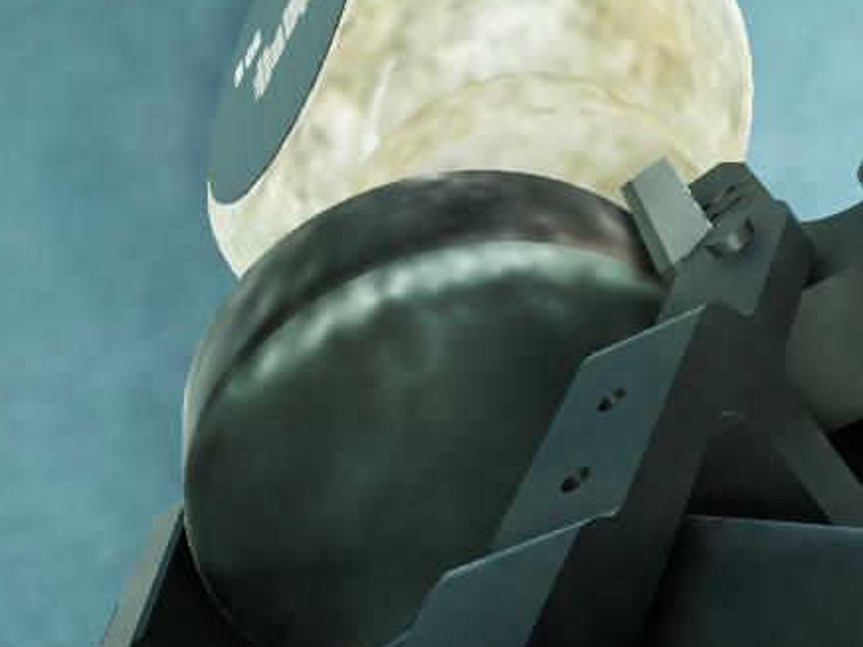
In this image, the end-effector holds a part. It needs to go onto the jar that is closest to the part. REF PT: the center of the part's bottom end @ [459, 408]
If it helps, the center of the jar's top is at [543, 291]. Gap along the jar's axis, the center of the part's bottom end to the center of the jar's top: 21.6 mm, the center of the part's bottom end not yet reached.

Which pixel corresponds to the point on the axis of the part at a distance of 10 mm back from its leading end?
[473, 457]
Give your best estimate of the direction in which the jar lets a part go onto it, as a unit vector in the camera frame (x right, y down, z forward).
[-0.25, -0.50, 0.83]
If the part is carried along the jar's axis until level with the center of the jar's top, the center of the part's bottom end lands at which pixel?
[433, 307]
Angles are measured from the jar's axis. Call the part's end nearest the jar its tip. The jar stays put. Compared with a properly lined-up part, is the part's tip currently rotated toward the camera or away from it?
The tip is rotated 4° away from the camera.
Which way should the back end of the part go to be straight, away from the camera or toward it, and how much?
Away from the camera, 4 degrees.
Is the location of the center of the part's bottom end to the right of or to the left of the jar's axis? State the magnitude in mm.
14.7 mm left
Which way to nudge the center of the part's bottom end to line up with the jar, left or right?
right
